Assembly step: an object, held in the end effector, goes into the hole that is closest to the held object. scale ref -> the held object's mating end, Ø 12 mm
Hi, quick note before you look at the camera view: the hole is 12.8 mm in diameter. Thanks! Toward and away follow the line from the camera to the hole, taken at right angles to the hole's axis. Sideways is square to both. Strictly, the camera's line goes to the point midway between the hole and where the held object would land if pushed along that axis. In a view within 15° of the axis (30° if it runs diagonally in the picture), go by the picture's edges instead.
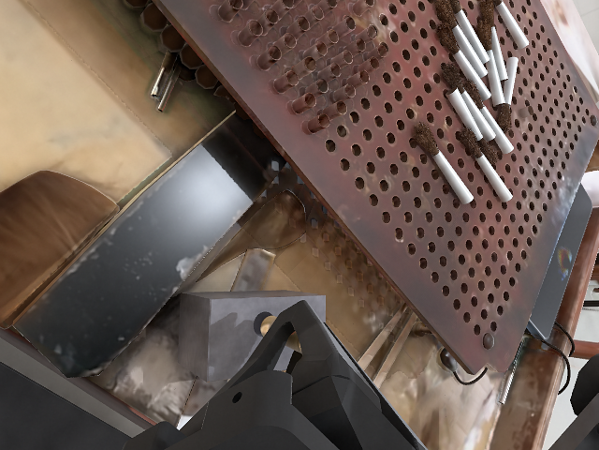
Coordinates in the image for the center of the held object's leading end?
[270, 327]
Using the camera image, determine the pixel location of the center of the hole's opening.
[264, 324]
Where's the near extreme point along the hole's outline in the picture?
[253, 321]
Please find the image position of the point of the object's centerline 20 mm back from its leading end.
[292, 334]
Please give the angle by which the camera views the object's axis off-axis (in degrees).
31°
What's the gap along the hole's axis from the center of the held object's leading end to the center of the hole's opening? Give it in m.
0.0137 m
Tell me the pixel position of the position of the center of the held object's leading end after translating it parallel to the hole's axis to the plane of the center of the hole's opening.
[256, 323]
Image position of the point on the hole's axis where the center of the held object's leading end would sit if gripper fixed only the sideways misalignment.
[278, 328]
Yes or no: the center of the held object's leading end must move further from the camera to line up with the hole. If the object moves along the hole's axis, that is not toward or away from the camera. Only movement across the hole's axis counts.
yes
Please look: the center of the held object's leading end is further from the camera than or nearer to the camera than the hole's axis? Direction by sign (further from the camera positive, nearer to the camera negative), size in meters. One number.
-0.0044
